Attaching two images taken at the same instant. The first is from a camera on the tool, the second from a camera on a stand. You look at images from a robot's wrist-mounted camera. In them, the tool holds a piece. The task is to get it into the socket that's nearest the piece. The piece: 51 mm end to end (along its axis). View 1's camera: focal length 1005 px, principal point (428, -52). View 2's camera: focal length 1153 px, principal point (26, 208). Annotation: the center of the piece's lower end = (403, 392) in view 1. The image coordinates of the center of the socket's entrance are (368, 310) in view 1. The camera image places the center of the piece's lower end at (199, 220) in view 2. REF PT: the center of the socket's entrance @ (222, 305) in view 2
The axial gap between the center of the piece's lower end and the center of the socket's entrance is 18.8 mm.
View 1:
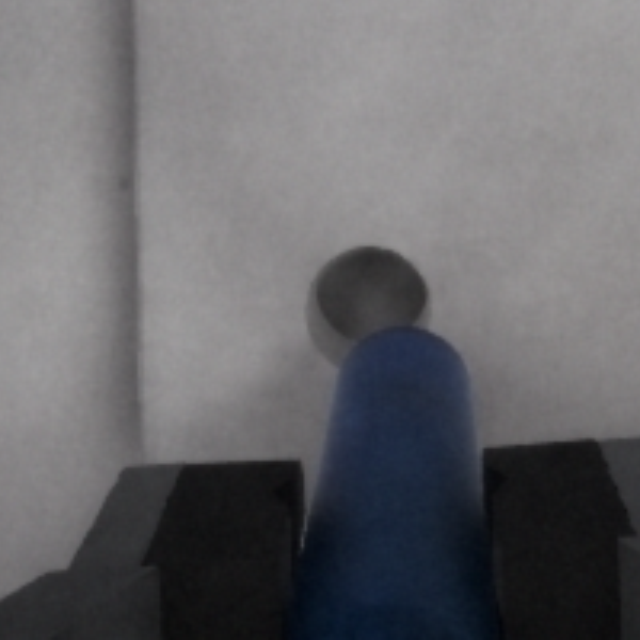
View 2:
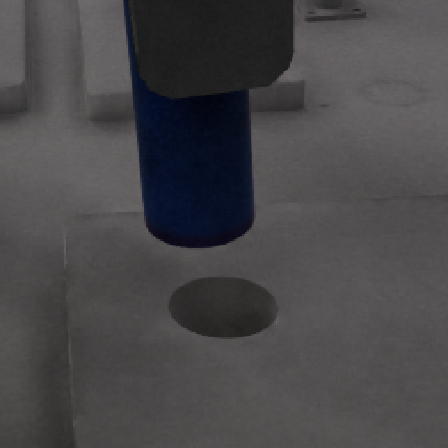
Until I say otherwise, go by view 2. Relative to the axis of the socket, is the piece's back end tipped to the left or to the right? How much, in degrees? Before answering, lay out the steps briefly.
Leading end at (199, 220)
10 mm back along its center line: (195, 160)
If it were straight, that would be at (200, 159)
The difference has a component of 4.8 px to the left
At about 7.13 px/mm, that's 4.8 / 7.13 = 0.7 mm
Its back end leans asin(0.7 / 10) = 4° that way, so its leading end points to the right
So: Left, 4°
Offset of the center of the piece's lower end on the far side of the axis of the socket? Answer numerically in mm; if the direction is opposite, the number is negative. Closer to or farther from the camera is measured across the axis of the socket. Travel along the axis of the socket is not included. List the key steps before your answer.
View 2: leading end at (199, 220), socket at (222, 305)
View 1: leading end at (403, 392), socket at (368, 310)
Let g be the gap along the axis, d the offset away from view 2's camera, and s the offset to the right in view 2
s ≈ -3.6 mm
In view 2 it looks 12.2 mm out along the axis: 0.82 g + 0.57 d + 0.01 s = 12.2
In view 1 it looks 6.0 mm across the axis (right is positive): -0.99 d - 0.12 s = 6.0
Solving: g = 18.8 mm, d = -5.6 mm
So: -5.6
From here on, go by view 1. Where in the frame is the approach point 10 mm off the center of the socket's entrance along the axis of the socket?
(363, 333)
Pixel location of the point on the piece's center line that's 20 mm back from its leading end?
(399, 482)
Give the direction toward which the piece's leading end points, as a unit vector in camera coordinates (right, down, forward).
[-0.01, 0.01, 1.00]
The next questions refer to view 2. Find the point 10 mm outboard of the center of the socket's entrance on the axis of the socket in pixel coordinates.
(224, 251)
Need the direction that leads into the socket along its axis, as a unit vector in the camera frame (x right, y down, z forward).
[0.07, 0.87, 0.50]
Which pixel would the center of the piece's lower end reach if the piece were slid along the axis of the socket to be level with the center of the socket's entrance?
(198, 326)
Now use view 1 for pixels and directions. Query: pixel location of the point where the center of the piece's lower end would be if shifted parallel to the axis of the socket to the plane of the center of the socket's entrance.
(407, 342)
